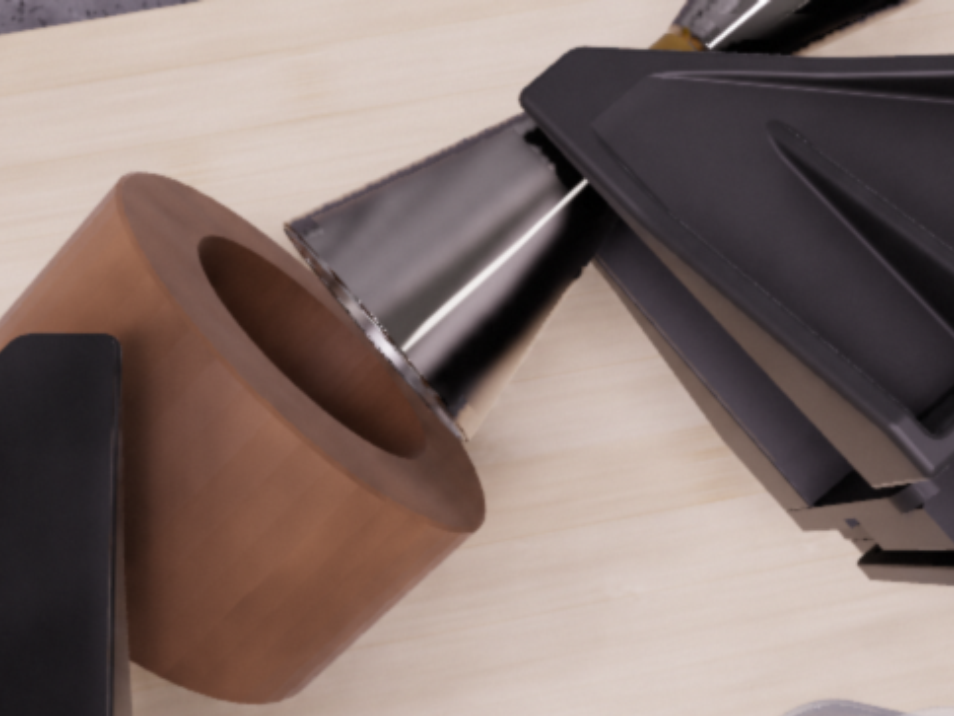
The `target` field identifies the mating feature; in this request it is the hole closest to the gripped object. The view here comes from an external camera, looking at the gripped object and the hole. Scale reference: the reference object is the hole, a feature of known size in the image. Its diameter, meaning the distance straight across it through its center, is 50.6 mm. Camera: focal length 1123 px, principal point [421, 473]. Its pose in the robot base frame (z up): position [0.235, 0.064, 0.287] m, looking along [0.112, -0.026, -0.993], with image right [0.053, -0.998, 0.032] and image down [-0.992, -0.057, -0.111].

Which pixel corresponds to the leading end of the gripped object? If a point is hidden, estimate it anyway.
[373, 336]

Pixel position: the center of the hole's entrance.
[317, 346]

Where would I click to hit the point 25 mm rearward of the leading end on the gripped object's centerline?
[491, 235]

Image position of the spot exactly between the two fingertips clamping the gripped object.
[543, 103]

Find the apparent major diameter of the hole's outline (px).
308 px

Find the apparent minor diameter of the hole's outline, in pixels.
78 px

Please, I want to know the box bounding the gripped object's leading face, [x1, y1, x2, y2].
[279, 224, 465, 443]

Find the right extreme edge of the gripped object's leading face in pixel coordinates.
[464, 443]

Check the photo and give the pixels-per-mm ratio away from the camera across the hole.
1.5

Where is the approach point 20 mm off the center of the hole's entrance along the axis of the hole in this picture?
[401, 259]

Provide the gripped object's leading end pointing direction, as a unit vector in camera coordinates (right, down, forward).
[-0.76, 0.65, 0.00]

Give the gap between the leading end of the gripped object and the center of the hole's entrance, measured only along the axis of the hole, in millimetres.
9 mm

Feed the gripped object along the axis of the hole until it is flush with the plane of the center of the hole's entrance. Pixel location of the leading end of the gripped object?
[337, 372]

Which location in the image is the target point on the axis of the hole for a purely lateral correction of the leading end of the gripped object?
[353, 309]

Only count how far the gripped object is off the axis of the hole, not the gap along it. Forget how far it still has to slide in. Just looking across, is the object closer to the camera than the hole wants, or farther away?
closer

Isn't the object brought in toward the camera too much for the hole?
Yes

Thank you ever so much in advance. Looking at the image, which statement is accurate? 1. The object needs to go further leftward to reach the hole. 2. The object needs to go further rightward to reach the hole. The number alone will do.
1

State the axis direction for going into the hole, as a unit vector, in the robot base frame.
[-0.67, 0.65, -0.36]

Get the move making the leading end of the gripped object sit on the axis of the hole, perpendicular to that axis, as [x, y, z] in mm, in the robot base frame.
[4.8, 3.6, -2.2]

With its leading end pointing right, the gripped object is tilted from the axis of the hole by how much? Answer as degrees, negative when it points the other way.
-5.0

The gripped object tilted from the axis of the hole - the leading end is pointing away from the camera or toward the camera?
toward

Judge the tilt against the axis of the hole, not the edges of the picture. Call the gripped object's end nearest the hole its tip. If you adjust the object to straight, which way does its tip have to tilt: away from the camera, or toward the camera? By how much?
Away from the camera, 14.8 degrees
